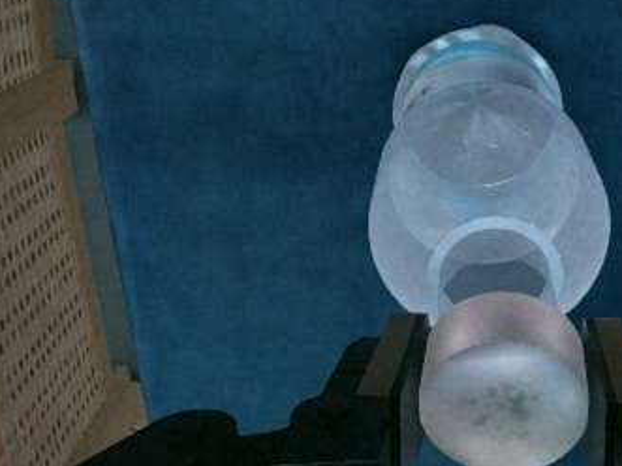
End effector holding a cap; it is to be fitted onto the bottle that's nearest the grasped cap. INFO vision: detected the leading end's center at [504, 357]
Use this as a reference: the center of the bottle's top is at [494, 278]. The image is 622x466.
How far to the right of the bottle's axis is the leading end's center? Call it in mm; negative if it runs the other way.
+0.3
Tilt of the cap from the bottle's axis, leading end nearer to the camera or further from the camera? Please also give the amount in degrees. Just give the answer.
Nearer, 3.5°
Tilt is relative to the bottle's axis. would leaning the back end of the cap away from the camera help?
no
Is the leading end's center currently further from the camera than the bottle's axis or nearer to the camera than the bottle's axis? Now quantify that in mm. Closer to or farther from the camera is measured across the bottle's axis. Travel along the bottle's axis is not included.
Nearer, 0.5 mm
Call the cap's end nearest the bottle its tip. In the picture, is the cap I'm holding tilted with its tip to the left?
No
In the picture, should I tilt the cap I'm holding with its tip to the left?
Yes
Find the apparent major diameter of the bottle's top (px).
138 px
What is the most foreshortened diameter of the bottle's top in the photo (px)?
121 px
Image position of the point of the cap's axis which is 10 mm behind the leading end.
[503, 393]
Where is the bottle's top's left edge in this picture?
[425, 285]
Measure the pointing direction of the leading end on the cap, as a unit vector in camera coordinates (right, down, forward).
[0.05, -0.43, 0.90]
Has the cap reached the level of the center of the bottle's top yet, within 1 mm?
No
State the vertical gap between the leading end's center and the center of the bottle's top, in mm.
31.6 mm
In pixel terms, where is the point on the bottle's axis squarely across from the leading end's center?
[502, 360]
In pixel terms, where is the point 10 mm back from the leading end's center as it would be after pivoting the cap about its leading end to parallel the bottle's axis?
[507, 390]
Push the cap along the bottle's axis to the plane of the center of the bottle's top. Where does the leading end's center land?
[495, 276]
